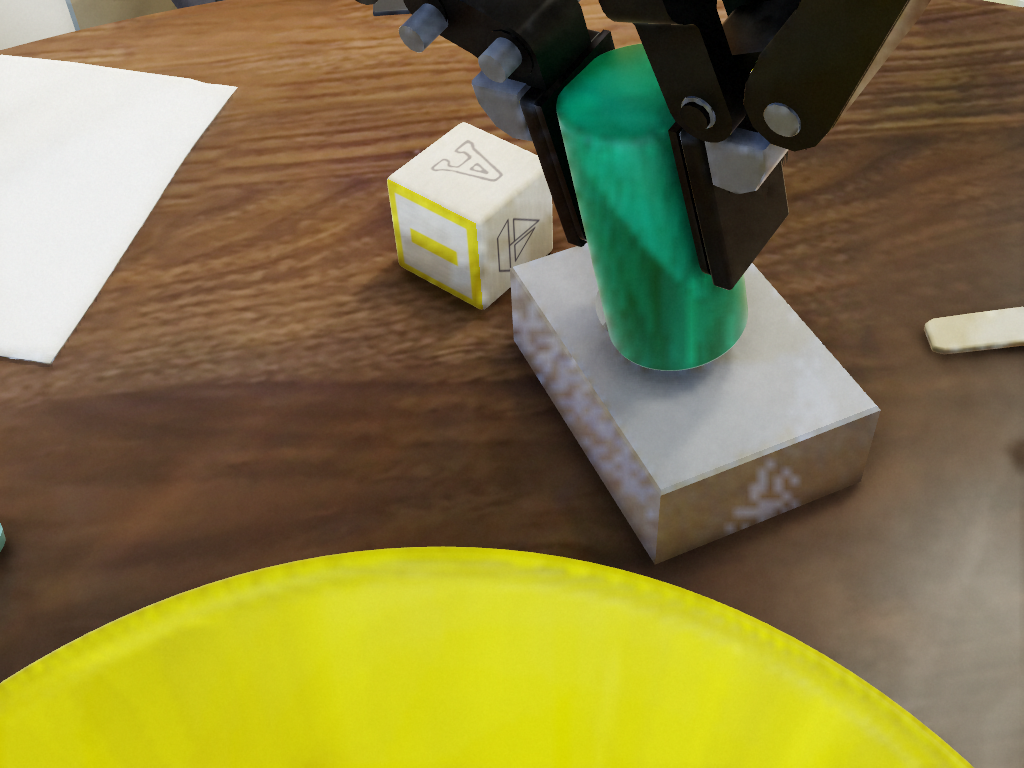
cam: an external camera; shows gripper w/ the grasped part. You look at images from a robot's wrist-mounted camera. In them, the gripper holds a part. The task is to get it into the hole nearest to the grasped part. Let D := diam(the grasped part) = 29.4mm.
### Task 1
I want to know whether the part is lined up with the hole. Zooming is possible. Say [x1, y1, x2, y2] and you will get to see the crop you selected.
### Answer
[280, 80, 860, 660]
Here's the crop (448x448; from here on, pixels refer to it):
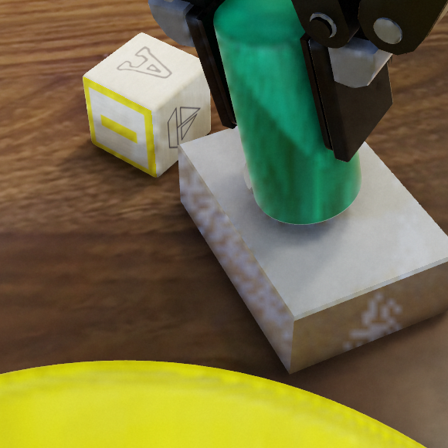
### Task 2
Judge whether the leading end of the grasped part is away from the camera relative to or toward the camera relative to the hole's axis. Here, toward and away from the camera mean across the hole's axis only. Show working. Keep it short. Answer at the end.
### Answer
Lower end at (307, 186), hole at (296, 173)
Gap along the axis ≈ 7.6 mm
Pushed straight in, it lands at (305, 205)
Its miss has a component of 31.9 px toward the camera
Scale that way ≈ 2.49 px/mm
Offset = 31.9 / 2.49 = 12.8 mm
Final answer: toward
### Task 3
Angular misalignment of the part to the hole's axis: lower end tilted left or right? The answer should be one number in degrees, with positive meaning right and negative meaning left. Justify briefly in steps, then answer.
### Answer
Lower end at (307, 186)
50 mm back along its center line: (281, 38)
If it were straight, that would be at (320, 33)
The difference has a component of 38.5 px left
At about 4.3 px/mm, that's 38.5 / 4.3 = 9.0 mm
Its upper end leans asin(9.0 / 50) = 10° that way, so its lower end points right
Final answer: 10
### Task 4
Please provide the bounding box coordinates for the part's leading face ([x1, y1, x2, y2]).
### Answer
[253, 148, 361, 226]
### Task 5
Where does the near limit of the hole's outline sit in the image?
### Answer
(293, 211)
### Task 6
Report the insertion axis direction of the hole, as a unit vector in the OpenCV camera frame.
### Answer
[0.04, 0.67, 0.74]
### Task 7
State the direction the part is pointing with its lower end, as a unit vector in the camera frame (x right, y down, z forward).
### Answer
[0.22, 0.66, 0.72]
